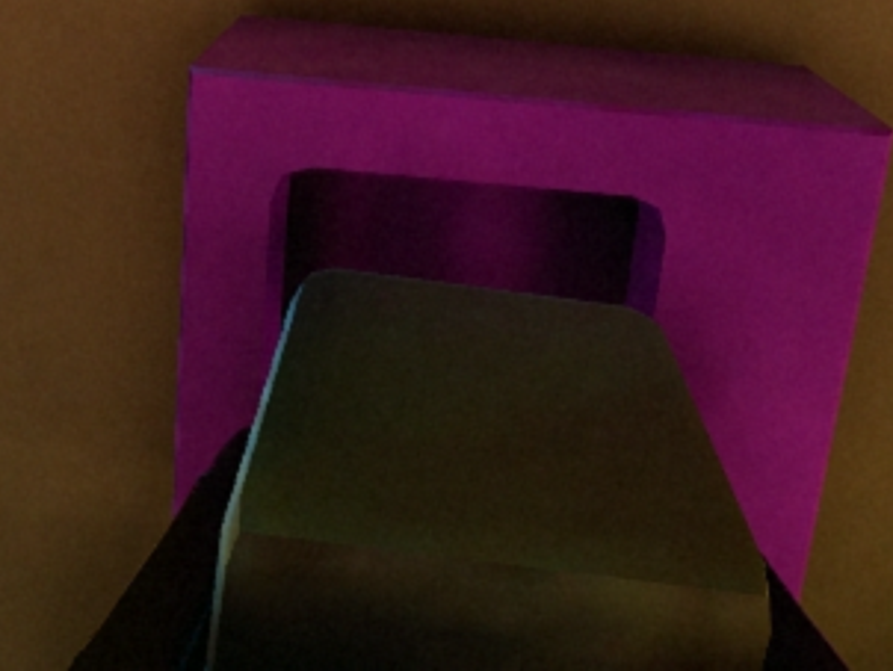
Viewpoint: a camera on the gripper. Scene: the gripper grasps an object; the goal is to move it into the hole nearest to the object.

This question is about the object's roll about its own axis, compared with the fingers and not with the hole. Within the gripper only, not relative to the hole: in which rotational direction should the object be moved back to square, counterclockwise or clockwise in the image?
Counterclockwise
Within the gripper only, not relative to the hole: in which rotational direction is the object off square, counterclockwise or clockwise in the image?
Clockwise
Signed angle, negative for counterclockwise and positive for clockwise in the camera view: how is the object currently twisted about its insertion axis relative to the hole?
3°
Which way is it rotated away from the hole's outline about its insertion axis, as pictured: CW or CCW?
CW
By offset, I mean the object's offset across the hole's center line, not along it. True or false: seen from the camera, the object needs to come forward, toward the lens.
True
